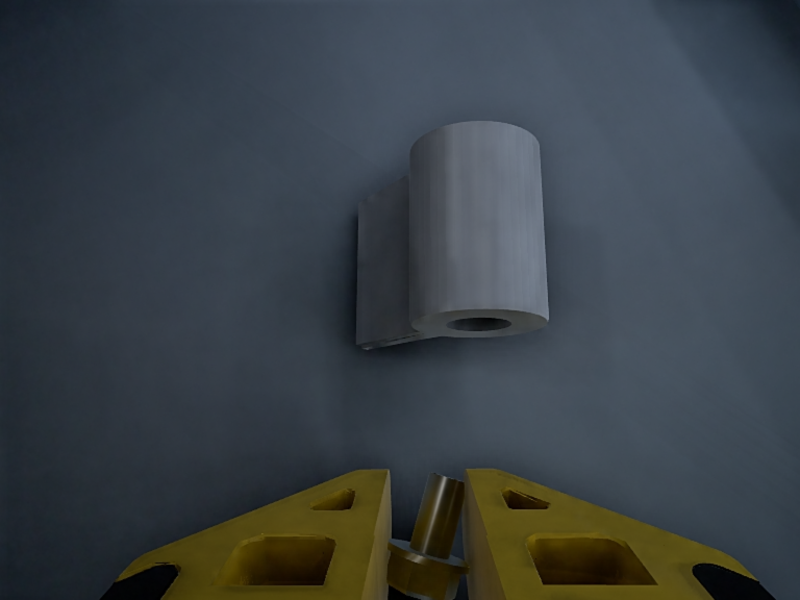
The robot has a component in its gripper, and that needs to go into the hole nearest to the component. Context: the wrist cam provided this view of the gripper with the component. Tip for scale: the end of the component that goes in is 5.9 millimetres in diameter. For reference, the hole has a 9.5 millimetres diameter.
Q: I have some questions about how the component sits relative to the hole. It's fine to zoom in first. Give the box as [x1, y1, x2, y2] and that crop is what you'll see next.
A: [380, 220, 760, 600]
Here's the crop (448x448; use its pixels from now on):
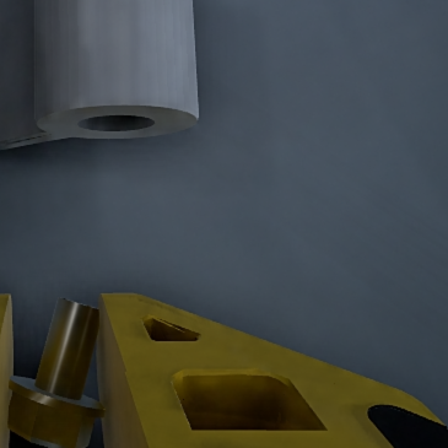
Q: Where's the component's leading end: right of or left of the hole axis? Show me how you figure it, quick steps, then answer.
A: Leading end at (80,303), hole at (116,123)
Gap along the axis ≈ 21.7 mm
Pushed straight in, it lands at (78,136)
Its miss has a component of 38.0 px left
Scale that way ≈ 7.78 px/mm
Offset = 38.0 / 7.78 = 4.9 mm
=> left
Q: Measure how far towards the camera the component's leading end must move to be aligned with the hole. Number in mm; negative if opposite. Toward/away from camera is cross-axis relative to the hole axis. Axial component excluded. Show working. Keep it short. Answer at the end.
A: Leading end at (80,303), hole at (116,123)
Gap along the axis ≈ 21.7 mm
Pushed straight in, it lands at (78,136)
Its miss has a component of 11.8 px away from the camera
Scale that way ≈ 1.56 px/mm
Offset = 11.8 / 1.56 = 7.6 mm
=> +7.6
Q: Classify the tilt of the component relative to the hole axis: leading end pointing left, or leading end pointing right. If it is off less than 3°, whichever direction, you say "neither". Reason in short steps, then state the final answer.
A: Leading end at (80,303)
10 mm back along its center line: (59,383)
If it were straight, that would be at (82,387)
The difference has a component of 22.2 px left
At about 8.07 px/mm, that's 22.2 / 8.07 = 2.8 mm
Its rear end leans asin(2.8 / 10) = 16° that way, so its leading end points right
=> right
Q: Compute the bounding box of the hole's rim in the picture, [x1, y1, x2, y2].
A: [77, 115, 154, 131]
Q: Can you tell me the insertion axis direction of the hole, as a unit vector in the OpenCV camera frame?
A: [0.00, -0.97, 0.25]
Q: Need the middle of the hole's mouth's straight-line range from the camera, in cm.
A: 9.6 cm
